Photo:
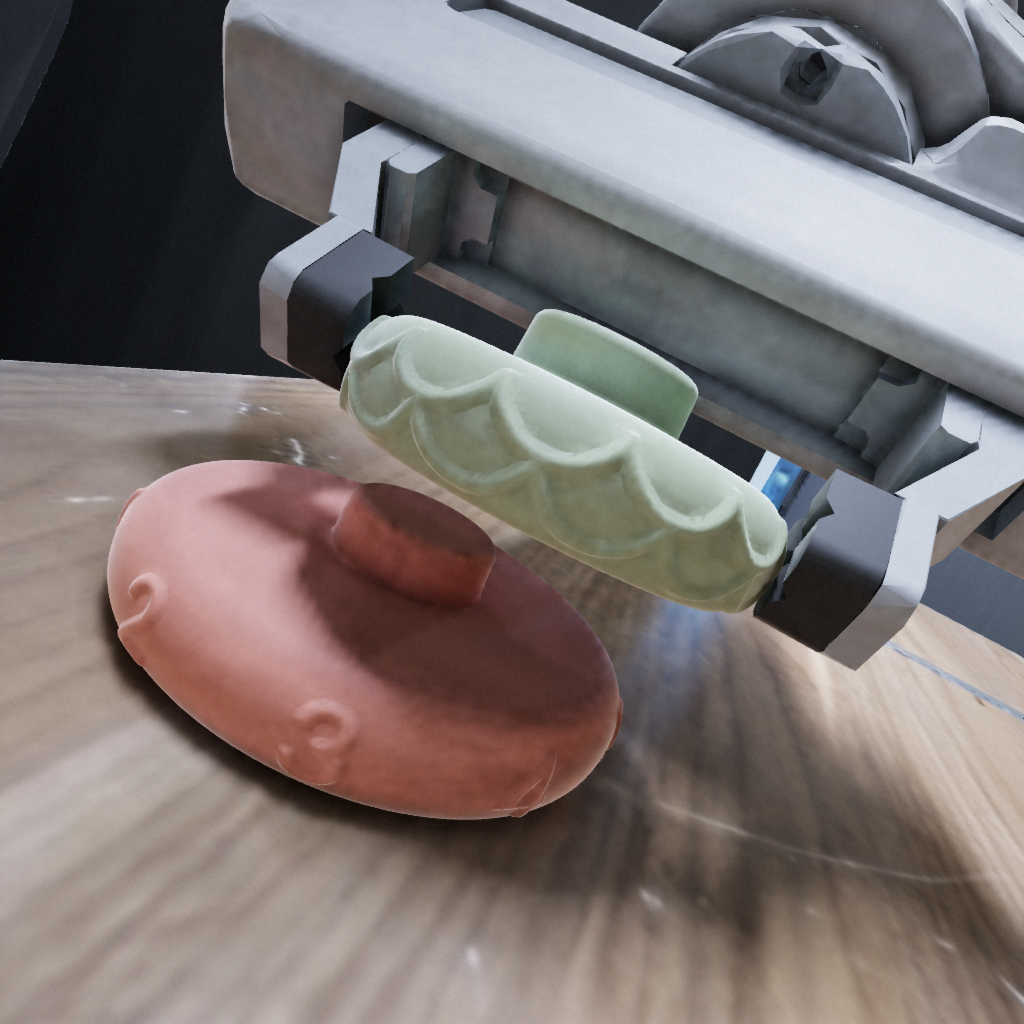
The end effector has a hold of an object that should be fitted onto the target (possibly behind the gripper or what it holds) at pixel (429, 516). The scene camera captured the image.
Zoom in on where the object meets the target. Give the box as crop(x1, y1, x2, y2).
crop(210, 230, 760, 780)
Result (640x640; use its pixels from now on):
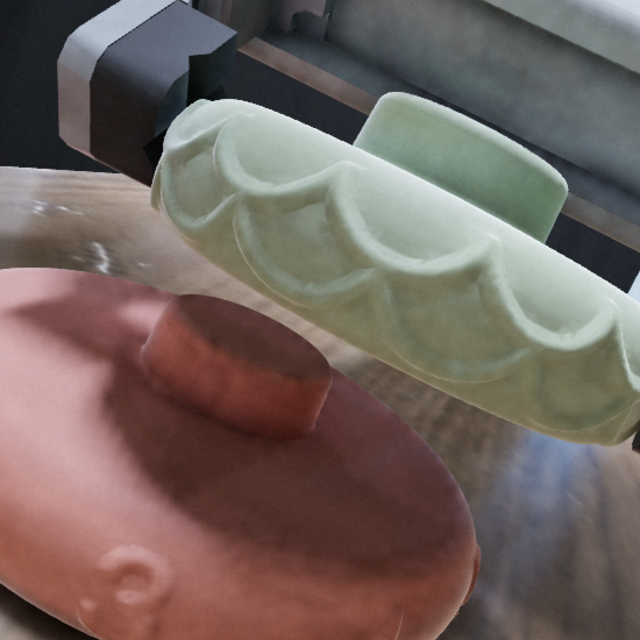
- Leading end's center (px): (377, 331)
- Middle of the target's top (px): (254, 333)
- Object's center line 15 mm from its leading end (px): (432, 224)
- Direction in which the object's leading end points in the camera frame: [-0.46, 0.88, 0.10]
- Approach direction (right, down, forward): [-0.44, 0.87, 0.24]
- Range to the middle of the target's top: 13.2 cm

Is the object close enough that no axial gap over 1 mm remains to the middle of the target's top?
No
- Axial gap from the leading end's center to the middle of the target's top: 11.1 mm
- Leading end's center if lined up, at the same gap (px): (287, 264)
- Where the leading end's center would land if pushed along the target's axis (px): (338, 405)
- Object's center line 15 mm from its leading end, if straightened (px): (431, 224)

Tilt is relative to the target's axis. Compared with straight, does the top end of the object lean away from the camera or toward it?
away

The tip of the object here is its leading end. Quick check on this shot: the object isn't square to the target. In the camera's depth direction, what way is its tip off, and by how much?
Toward the camera, 8°

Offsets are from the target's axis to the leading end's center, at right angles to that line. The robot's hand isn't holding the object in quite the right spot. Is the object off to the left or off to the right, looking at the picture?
It's off to the right.

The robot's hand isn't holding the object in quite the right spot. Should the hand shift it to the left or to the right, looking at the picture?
It should shift it to the left.

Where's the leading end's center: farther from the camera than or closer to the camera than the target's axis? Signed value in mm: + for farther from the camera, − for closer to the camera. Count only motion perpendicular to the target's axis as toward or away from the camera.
-12.3

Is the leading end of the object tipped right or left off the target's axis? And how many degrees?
1 degree left
